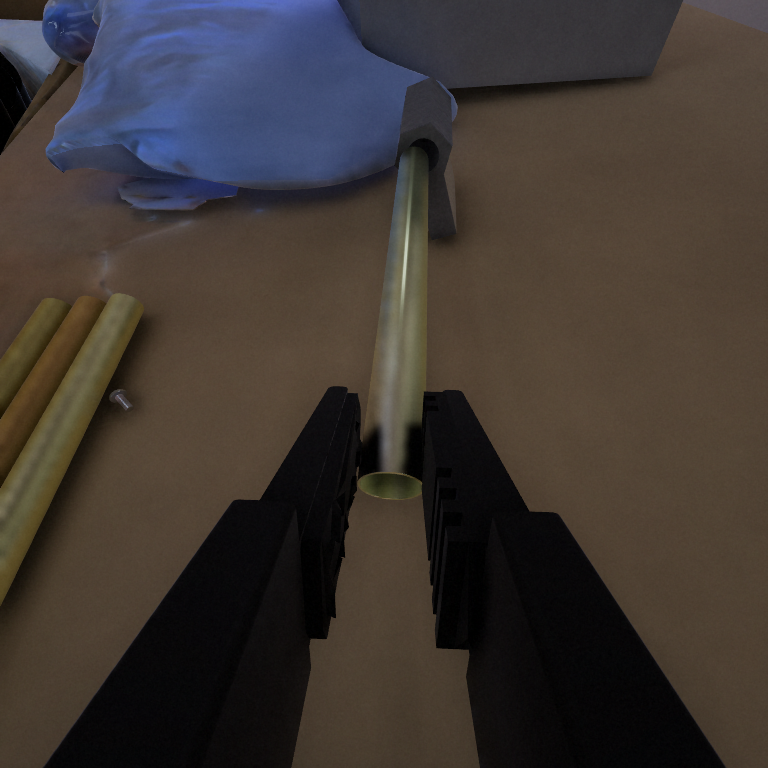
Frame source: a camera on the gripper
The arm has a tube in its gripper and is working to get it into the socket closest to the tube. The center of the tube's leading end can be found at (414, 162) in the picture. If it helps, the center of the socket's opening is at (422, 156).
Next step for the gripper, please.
Swing the tube's rear end 4 degrees away from the camera, pivoting on its leading end. Shift the tube 4 mm right and 2 mm towards the camera. Then guide it straight in.

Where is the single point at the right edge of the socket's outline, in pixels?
(439, 157)

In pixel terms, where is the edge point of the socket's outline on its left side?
(406, 155)

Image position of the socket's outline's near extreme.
(424, 138)

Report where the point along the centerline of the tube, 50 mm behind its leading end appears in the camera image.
(409, 219)

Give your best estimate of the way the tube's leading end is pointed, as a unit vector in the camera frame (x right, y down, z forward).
[0.08, -0.78, 0.62]

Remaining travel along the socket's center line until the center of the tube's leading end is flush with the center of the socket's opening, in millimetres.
2 mm

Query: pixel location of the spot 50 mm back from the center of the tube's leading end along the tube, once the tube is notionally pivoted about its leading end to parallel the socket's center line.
(408, 229)

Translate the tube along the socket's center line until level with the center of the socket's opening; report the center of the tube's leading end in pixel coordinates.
(414, 160)
